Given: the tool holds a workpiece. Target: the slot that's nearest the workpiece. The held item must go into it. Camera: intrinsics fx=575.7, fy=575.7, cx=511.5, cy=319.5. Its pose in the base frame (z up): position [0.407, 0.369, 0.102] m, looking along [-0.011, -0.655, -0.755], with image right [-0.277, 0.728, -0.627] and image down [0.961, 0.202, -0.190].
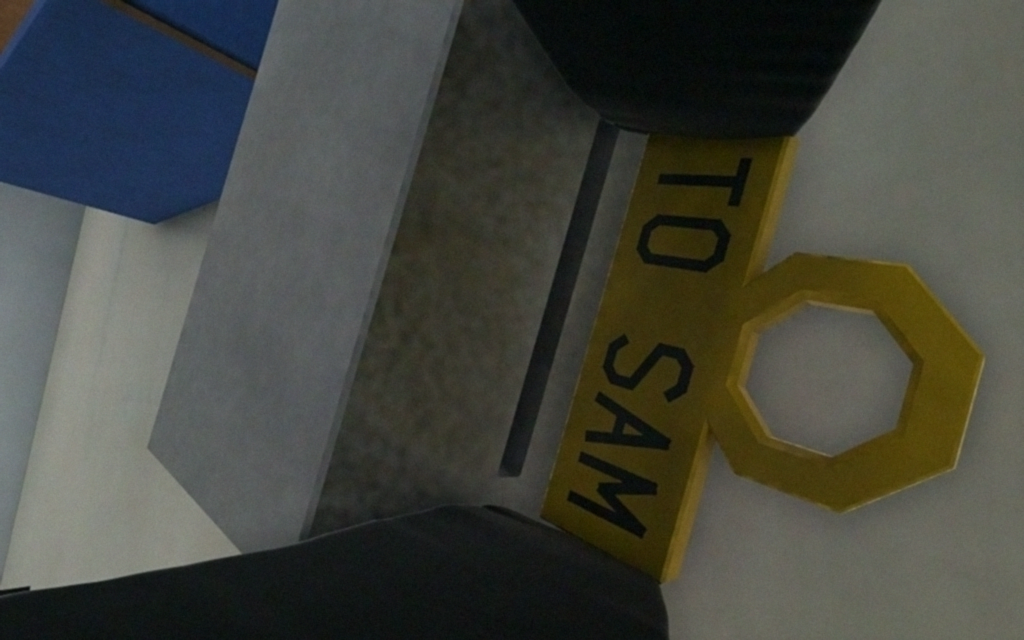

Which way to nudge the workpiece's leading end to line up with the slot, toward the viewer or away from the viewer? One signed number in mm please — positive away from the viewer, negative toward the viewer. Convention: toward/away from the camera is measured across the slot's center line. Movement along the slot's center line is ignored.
0.3

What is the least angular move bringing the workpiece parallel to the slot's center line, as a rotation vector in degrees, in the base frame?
[0, 0, 0]

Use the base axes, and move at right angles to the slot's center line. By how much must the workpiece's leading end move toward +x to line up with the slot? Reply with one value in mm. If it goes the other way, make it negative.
-2.6

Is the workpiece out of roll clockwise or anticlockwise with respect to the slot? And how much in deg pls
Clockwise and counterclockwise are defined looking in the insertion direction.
0 degrees

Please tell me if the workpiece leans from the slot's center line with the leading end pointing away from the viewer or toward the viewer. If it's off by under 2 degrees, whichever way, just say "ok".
ok

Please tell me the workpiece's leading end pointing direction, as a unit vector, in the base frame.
[0.01, -1.00, 0.00]

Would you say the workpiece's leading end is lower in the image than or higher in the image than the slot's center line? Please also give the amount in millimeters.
2.6 mm lower

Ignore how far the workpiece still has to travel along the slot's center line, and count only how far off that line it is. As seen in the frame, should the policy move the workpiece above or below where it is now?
Above

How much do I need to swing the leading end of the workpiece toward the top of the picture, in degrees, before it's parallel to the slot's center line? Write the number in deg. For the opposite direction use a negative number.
0

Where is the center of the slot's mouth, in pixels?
(561, 294)

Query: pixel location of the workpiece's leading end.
(601, 323)

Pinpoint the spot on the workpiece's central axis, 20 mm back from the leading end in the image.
(762, 363)

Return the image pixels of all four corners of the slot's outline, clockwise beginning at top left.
(603, 103), (622, 120), (520, 477), (496, 477)

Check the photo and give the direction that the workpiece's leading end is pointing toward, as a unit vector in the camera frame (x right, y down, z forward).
[-0.73, -0.20, 0.66]

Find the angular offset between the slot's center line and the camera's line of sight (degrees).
53

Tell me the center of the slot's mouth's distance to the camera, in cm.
7.8 cm

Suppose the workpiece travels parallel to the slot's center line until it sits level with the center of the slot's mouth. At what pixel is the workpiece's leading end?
(555, 312)
